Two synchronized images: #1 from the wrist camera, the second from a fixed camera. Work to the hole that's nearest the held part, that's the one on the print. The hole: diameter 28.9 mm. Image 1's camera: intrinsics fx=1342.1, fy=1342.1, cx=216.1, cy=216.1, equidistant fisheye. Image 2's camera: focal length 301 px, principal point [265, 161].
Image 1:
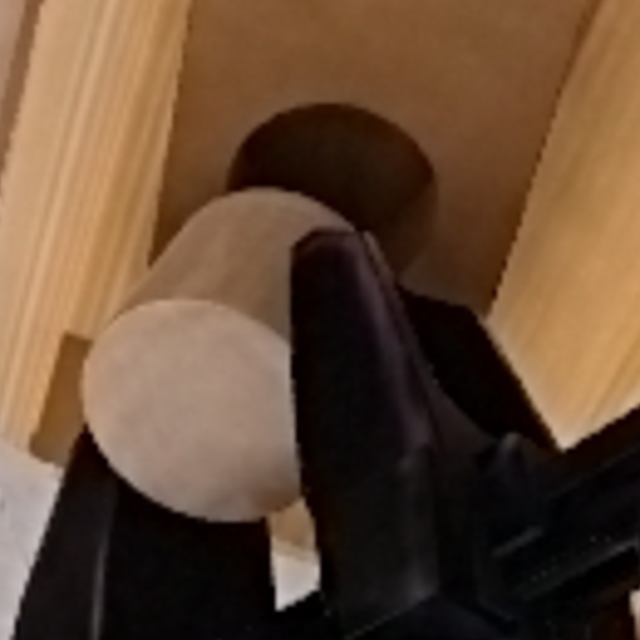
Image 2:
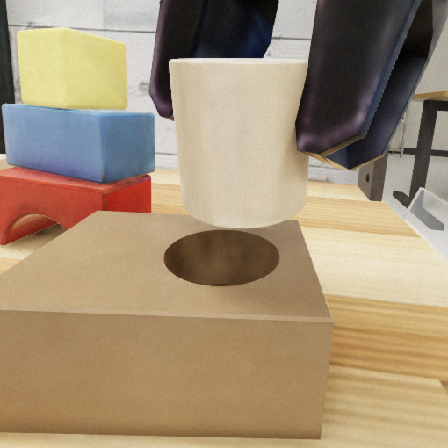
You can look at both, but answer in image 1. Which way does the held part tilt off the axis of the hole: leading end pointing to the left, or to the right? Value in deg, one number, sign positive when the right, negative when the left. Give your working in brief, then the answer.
Leading end at [276, 291]
20 mm back along its center line: [229, 371]
If it were straight, that would be at [255, 386]
The difference has a component of 28.4 px to the left
At about 8.86 px/mm, that's 28.4 / 8.86 = 3.2 mm
Its tail end leans asin(3.2 / 20) = 9° that way, so its leading end points to the right
Final answer: 9
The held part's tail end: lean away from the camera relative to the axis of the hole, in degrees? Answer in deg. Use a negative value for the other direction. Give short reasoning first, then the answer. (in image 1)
Leading end at [276, 291]
20 mm back along its center line: [229, 371]
If it were straight, that would be at [255, 386]
The difference has a component of 8.8 px nearer to the camera
At about 7.0 px/mm, that's 8.8 / 7.0 = 1.3 mm
Its tail end leans asin(1.3 / 20) = 4° that way, so its leading end points further from the camera
Final answer: -4
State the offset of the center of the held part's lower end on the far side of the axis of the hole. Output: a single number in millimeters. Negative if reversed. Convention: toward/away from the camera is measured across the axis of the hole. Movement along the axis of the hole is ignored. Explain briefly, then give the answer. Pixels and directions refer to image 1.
Image 1: leading end at [276, 291], hole at [331, 201]
Image 2: leading end at [245, 196], hole at [223, 252]
Let g be the gap along the axis, d the offset away from image 1's camera, and s the offset to the right in image 1
s ≈ -4.7 mm
In image 1 it looks 12.3 mm out along the axis: 0.49 g + 0.87 d + 0.02 s = 12.3
In image 2 it looks 12.5 mm out along the axis: 0.89 g - 0.03 d + 0.46 s = 12.5
Solving: g = 16.6 mm, d = 4.9 mm
Final answer: 4.9
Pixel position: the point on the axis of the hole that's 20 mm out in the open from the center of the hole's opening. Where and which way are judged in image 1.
[317, 281]
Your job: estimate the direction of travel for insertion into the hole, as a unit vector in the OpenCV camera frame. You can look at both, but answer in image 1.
[0.16, -0.50, 0.85]
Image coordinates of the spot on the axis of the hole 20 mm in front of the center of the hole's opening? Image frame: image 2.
[226, 176]
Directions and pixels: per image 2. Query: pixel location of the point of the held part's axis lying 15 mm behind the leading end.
[244, 133]
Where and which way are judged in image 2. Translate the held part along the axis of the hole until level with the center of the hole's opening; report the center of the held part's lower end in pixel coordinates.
[241, 262]
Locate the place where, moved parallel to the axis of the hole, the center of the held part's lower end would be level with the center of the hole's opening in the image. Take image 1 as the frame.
[291, 224]
